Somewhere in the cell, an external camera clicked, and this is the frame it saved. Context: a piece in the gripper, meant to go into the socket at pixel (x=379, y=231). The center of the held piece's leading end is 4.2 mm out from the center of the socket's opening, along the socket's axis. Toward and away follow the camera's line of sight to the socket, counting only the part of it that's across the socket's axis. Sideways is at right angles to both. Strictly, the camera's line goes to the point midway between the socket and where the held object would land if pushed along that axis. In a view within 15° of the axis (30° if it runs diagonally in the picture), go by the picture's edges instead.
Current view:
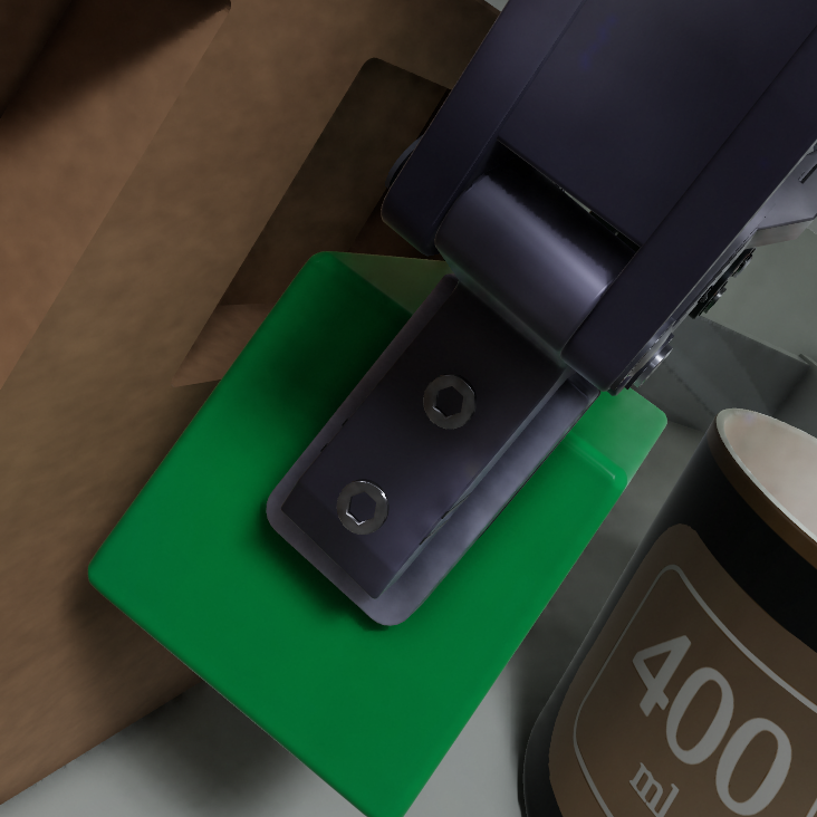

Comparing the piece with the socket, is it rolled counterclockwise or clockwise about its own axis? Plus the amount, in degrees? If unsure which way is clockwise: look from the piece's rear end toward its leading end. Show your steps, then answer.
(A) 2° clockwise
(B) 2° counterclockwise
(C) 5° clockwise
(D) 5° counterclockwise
Across its leading end, its midline runs from (201, 522) to (395, 252)
Matched to the socket, that would run from (211, 518) to (389, 252)
So it's rolled about 5° clockwise
=> C
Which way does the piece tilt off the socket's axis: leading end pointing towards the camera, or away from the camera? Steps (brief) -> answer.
If it were straight, the piece would be seen about 64° from end-on
It's seen about 70° from end-on
Its rear end leans 70 - 64 = 6° away from the camera, so its leading end points towards the camera
=> towards
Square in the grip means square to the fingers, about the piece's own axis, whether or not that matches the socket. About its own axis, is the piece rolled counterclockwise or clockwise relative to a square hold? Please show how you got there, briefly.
Across its leading end, its midline runs from (201, 522) to (395, 252)
Square in the fingers, that would run from (215, 516) to (386, 252)
So it's rolled about 7° clockwise
=> clockwise
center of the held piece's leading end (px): (300, 385)
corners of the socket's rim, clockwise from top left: (369, 54), (527, 122), (386, 351), (164, 389)
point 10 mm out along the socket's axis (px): (427, 265)
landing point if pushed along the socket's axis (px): (280, 370)
